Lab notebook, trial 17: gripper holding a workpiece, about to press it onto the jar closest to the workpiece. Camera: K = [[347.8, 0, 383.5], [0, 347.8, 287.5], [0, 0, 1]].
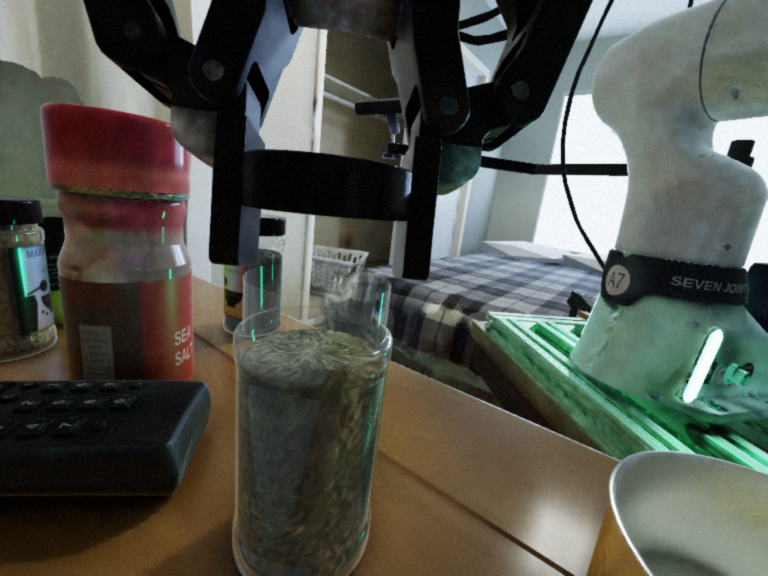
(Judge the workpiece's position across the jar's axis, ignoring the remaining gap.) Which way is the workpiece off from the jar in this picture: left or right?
right
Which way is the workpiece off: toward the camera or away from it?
Away from the camera, 4.6 mm.
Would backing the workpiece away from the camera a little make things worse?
Yes
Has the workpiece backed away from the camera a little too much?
Yes
